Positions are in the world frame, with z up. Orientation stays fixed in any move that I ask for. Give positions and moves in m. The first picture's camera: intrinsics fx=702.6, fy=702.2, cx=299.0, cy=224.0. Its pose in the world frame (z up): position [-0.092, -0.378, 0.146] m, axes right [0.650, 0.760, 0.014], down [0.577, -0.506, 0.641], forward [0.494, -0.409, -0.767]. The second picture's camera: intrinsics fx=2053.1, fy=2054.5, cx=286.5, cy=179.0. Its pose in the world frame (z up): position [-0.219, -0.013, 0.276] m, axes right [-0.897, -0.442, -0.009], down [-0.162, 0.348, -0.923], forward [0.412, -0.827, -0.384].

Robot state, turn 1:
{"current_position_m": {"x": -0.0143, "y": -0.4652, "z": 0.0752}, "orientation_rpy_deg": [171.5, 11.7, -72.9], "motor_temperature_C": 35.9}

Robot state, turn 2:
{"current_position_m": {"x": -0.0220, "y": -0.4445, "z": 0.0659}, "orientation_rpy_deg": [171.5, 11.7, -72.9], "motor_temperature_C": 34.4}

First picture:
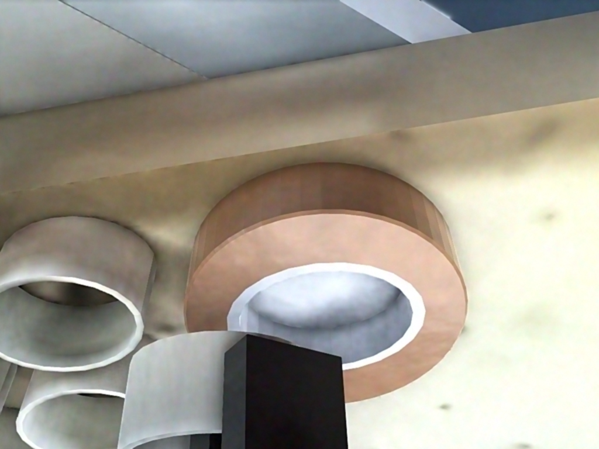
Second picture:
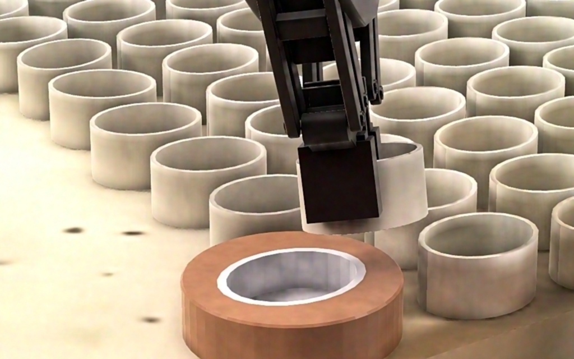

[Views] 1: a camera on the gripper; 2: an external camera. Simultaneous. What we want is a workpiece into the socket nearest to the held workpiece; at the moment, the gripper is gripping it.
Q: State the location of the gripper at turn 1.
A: {"x": -0.0143, "y": -0.4652, "z": 0.0752}

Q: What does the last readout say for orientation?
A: [171.5, 11.7, -72.9]

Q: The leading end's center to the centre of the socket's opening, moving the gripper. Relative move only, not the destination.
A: {"x": 0.0144, "y": 0.0141, "z": -0.0124}

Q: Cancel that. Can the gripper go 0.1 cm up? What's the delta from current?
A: {"x": 0.0000, "y": 0.0000, "z": 0.0010}
